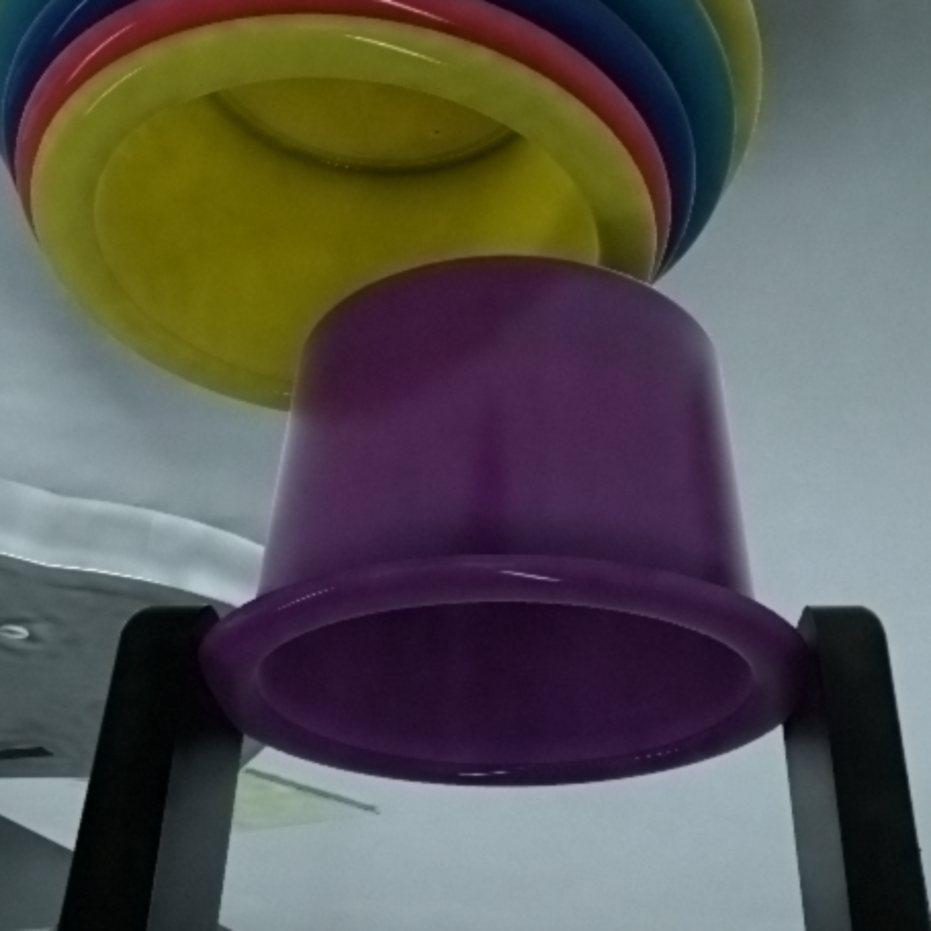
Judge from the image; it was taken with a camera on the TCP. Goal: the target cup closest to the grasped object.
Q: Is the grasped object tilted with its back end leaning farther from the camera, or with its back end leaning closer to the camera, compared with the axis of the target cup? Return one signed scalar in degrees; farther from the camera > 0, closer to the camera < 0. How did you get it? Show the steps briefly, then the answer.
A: If it were straight, the grasped object would be seen about 56° from end-on
It's seen about 57° from end-on
Its back end leans 57 - 56 = 1° farther from the camera, so its leading end points closer to the camera
Final answer: +1
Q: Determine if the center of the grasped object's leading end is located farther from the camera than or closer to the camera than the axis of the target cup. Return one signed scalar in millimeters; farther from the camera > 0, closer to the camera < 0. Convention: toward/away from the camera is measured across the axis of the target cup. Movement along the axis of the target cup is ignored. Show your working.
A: Leading end at [510, 369], target cup at [350, 269]
Gap along the axis ≈ 2.8 mm
Pushed straight in, it lands at [511, 349]
Its miss has a component of 70.4 px farther from the camera
Scale that way ≈ 5.31 px/mm
Offset = 70.4 / 5.31 = 13.3 mm
Final answer: +13.3
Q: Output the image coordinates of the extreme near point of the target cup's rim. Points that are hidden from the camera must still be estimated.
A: [344, 81]
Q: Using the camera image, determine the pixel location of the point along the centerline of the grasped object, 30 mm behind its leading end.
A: [507, 615]
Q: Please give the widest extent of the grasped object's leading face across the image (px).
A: 403 px
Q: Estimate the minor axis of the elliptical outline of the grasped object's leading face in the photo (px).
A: 222 px
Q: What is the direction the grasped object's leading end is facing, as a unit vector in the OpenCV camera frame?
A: [-0.01, -0.82, 0.58]
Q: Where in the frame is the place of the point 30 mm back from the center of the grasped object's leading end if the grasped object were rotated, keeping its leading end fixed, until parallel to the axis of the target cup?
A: [508, 615]
